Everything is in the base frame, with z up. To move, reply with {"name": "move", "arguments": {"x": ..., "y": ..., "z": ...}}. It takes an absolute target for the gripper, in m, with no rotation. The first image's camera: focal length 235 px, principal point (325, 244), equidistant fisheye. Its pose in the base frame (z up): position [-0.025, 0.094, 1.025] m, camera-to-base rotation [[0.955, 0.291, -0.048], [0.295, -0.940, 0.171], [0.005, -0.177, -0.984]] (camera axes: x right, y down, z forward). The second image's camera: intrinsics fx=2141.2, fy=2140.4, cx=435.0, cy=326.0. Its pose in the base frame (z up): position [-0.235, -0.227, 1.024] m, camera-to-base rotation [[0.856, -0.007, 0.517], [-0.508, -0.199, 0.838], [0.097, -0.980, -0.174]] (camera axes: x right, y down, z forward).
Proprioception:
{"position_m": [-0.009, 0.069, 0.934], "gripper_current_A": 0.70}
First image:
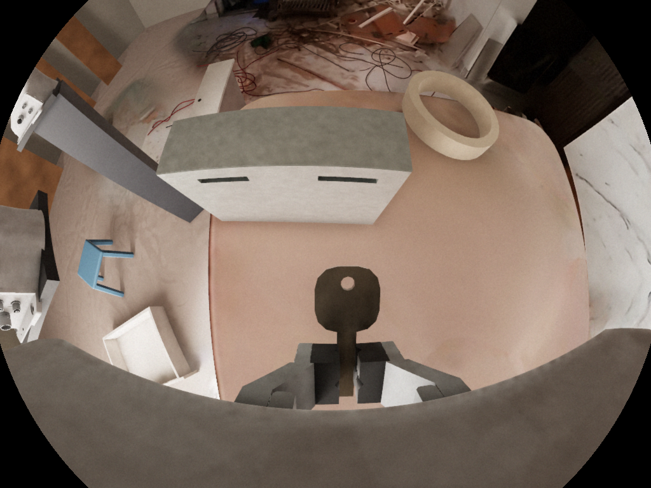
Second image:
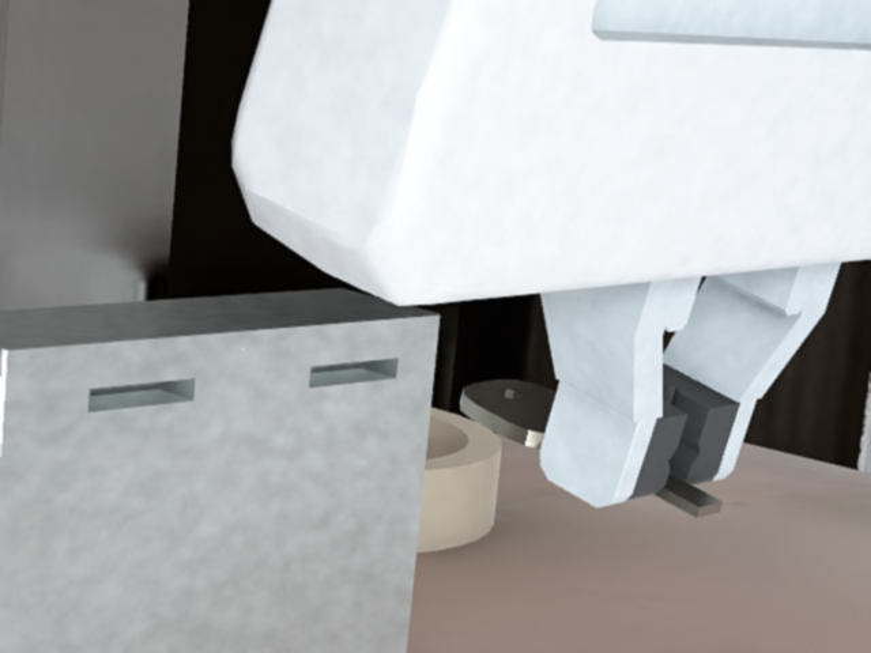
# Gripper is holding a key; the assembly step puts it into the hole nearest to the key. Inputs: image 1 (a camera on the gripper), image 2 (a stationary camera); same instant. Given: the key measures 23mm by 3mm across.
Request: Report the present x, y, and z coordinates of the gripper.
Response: [-0.009, 0.069, 0.934]
